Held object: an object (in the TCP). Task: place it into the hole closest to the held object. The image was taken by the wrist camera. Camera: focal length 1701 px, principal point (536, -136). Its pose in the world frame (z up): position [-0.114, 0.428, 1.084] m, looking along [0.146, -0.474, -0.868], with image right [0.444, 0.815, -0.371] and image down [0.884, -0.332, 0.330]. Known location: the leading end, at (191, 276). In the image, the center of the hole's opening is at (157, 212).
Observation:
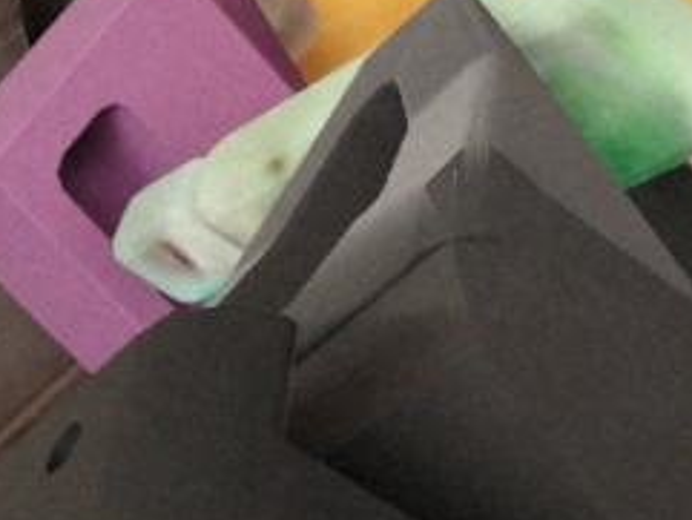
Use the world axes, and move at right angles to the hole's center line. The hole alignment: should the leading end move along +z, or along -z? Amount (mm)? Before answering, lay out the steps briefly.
Move down in the image ≈ -8.8 mm, along [0.91, -0.09, 0.40]
Move farther from the camera ≈ 0.8 mm, along [0.41, 0.19, -0.89]
z: -8.8 × 0.4 + 0.8 × -0.89 = -4.2 mm
=> 4.2 mm -z
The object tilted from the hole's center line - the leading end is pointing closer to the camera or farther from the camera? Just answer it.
Closer
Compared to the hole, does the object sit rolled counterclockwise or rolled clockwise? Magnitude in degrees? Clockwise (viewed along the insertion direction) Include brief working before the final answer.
Across its leading end, its midline runs from (115, 225) to (265, 325)
Matched to the hole, that would run from (121, 213) to (259, 337)
So it's rolled about 9° counterclockwise
=> 9 deg counterclockwise
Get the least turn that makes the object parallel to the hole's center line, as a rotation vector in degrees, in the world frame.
[6, 2, -10]
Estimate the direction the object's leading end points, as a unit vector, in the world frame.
[0.17, -0.98, -0.10]
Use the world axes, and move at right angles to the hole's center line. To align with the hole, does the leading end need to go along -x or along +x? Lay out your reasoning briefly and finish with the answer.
Move down in the image ≈ -8.8 mm, along [0.91, -0.09, 0.40]
Move farther from the camera ≈ 0.8 mm, along [0.41, 0.19, -0.89]
x: -8.8 × 0.91 + 0.8 × 0.41 = -7.7 mm
=> -x
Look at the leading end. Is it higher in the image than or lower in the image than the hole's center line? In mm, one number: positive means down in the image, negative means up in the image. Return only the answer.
+8.8
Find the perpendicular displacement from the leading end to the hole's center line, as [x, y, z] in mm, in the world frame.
[-7.7, 0.9, -4.3]
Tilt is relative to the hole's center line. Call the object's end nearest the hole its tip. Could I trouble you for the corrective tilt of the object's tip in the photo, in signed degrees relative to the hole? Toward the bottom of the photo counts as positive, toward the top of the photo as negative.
-11°
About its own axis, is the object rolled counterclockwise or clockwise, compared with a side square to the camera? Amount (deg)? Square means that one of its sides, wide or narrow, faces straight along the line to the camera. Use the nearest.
35 deg counterclockwise
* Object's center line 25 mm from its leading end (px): (311, 213)
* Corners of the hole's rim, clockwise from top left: (114, 90), (258, 246), (199, 334), (45, 175)
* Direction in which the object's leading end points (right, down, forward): [-0.69, 0.44, 0.58]
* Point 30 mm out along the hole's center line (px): (300, 182)
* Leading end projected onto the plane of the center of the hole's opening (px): (161, 281)
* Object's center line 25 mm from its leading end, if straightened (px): (315, 255)
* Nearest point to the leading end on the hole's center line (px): (186, 206)
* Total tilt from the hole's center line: 12 deg
